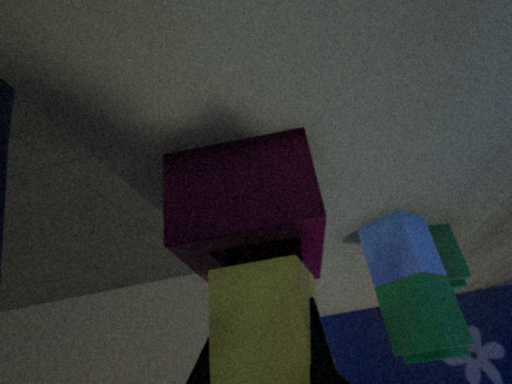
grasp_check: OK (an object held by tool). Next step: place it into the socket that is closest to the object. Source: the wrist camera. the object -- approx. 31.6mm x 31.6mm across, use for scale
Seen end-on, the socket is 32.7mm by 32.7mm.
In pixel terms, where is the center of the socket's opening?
[260, 257]

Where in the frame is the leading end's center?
[264, 273]

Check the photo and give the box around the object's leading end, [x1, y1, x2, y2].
[207, 254, 313, 287]

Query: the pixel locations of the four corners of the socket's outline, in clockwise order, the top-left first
[208, 251], [300, 235], [302, 261], [228, 274]

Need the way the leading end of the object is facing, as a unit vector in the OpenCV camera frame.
[-0.08, -0.88, 0.48]

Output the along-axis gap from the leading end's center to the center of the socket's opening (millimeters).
7.0 mm

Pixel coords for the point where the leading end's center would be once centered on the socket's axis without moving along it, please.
[262, 274]

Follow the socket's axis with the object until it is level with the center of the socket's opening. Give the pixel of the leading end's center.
[262, 255]

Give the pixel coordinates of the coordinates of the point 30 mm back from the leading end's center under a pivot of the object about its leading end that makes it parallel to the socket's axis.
[277, 361]

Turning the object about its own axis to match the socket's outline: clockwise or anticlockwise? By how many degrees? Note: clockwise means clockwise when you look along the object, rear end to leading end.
Clockwise, 10.9°

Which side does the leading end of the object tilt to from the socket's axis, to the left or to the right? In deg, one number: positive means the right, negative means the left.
3.1

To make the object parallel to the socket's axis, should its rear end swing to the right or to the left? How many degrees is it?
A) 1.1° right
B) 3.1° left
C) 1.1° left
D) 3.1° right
D
